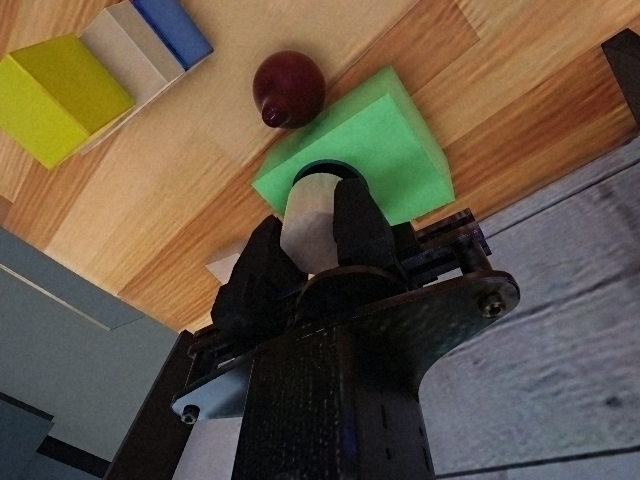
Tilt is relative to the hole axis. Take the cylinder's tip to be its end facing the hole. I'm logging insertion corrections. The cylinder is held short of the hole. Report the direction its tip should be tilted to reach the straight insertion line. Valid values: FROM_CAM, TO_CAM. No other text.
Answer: TO_CAM

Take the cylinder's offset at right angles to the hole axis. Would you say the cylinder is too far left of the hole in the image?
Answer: Yes

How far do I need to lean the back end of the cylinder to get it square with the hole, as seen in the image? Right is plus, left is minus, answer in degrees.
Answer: -6°

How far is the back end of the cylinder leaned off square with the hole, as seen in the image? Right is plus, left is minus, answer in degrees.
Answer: 6°
